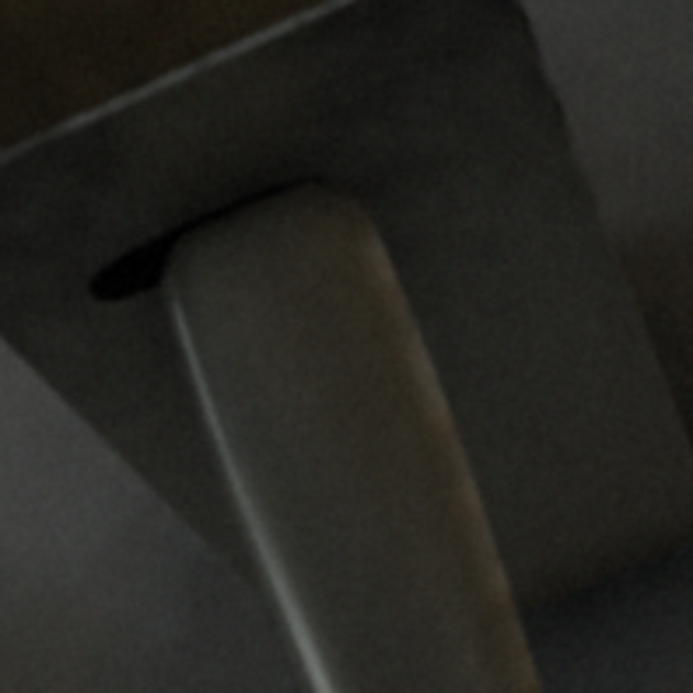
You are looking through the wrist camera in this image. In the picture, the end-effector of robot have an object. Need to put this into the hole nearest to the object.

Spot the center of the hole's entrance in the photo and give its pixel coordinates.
(209, 238)
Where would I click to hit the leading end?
(247, 211)
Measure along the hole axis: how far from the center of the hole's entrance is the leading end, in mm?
2 mm
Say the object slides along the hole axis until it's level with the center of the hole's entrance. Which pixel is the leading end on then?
(238, 186)
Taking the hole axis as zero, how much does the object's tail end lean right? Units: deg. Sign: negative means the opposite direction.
0
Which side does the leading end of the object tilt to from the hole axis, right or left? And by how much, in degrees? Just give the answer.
0°
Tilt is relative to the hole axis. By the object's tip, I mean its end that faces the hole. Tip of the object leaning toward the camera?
Yes
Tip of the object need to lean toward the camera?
No
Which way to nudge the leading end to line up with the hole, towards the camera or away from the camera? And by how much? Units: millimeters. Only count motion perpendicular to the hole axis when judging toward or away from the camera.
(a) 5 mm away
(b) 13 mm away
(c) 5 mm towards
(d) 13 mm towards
a
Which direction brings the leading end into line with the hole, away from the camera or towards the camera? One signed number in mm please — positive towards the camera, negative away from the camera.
-5
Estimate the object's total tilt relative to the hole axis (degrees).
8
